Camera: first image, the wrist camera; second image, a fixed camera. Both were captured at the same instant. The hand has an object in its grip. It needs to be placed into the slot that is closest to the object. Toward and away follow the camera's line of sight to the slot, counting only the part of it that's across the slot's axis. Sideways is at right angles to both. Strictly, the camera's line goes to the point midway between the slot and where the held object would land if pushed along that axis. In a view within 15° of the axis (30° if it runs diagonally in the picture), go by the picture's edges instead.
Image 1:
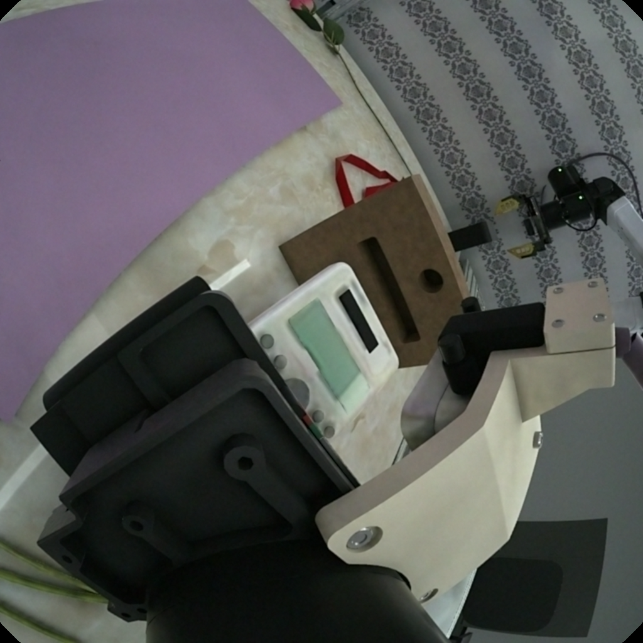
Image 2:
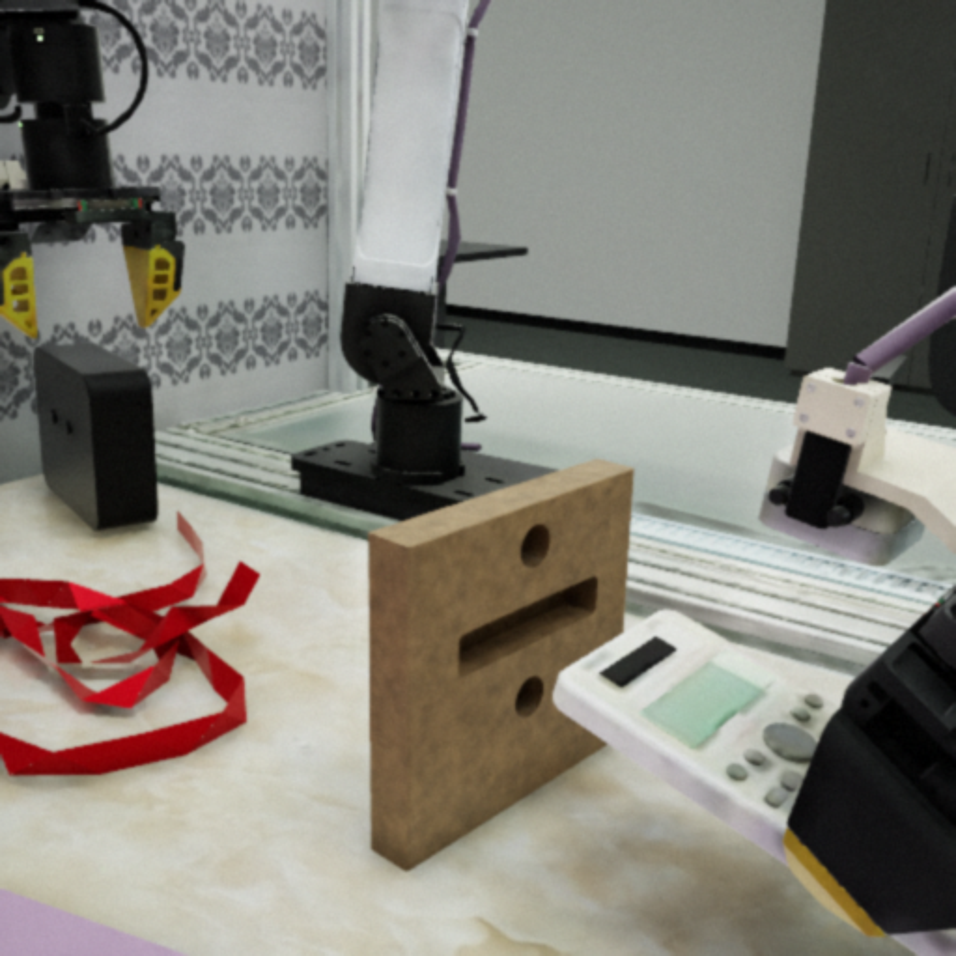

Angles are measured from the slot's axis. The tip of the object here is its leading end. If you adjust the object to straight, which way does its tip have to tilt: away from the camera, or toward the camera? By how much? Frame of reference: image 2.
Away from the camera, 10 degrees
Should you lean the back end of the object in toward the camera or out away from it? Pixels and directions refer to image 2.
toward
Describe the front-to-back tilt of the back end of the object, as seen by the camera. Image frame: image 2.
Leaning away from the camera
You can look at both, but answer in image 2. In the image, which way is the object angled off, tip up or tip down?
Tip up
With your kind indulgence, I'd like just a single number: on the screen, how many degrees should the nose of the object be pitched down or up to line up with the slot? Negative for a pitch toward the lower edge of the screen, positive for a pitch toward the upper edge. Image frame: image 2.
-10°
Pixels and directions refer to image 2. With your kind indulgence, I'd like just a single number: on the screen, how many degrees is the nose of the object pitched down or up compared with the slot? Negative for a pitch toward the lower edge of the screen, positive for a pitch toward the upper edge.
+10°
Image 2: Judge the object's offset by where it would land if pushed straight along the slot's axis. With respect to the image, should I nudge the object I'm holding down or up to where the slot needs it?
down
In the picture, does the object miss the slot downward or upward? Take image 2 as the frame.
It misses upward in the picture.
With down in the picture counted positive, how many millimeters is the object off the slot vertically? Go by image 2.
-1.5 mm
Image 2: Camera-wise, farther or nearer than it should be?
Nearer
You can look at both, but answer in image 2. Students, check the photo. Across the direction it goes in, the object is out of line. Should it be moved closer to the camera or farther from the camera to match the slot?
Farther
